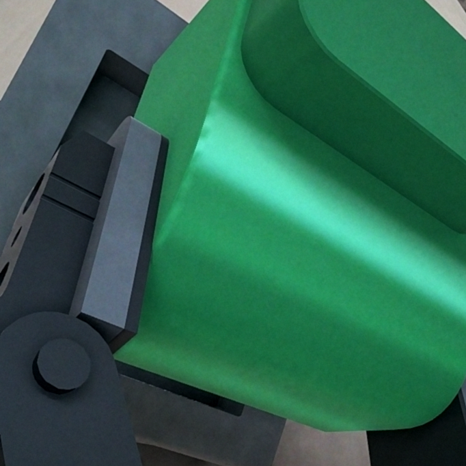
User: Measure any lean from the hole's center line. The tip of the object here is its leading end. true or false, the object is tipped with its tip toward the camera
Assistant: true
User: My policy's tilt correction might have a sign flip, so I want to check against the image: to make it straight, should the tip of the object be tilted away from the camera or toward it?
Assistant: The tip should be tilted away from the camera.
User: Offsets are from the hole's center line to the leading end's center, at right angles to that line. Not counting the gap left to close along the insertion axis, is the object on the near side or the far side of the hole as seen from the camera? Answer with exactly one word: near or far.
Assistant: far
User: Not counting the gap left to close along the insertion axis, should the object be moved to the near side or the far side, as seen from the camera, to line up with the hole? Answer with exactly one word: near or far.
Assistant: near
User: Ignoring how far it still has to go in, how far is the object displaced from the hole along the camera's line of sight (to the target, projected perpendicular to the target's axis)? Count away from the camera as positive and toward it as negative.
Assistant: +7.9 mm
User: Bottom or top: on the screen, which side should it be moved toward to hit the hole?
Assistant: top
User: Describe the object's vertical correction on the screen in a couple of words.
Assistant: Move it up
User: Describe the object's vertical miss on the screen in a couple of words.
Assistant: Too far down
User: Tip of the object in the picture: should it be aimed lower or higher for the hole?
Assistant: higher
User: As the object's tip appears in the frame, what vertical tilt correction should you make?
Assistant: Tip tilted up
